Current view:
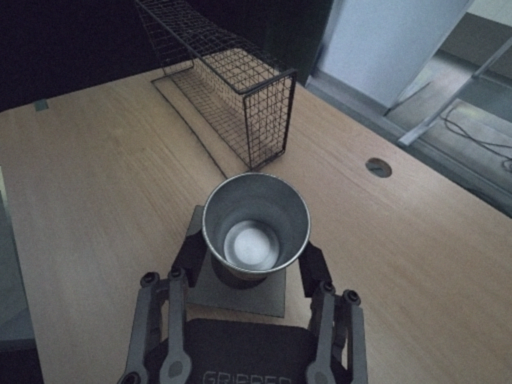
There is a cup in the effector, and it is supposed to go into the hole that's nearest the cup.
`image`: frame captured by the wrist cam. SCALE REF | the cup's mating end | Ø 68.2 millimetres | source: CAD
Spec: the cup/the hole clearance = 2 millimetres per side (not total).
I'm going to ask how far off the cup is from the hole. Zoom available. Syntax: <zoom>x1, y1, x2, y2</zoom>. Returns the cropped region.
<zoom>200, 160, 340, 300</zoom>
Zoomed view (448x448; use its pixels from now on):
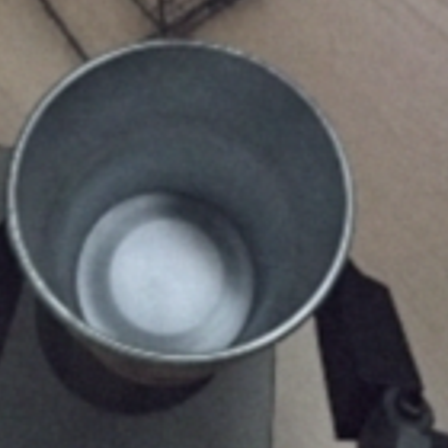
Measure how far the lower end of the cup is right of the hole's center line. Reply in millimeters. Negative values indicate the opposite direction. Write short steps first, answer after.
Leading end at [166, 276], hole at [138, 300]
Gap along the axis ≈ 12.6 mm
Pushed straight in, it lands at [164, 285]
Its miss has a component of 26.4 px right
Scale that way ≈ 2.79 px/mm
Offset = 26.4 / 2.79 = 9.5 mm
Answer: 9.5
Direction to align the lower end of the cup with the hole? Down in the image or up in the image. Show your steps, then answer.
Leading end at [166, 276], hole at [138, 300]
Gap along the axis ≈ 12.6 mm
Pushed straight in, it lands at [164, 285]
Its miss has a component of 15.1 px up in the image
Scale that way ≈ 2.85 px/mm
Offset = 15.1 / 2.85 = 5.3 mm
Answer: down
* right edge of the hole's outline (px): [238, 301]
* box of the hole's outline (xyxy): [34, 205, 238, 414]
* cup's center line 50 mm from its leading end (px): [174, 227]
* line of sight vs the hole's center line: 13°
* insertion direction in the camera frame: [-0.06, 0.52, 0.85]
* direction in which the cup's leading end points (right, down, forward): [-0.06, 0.52, 0.85]
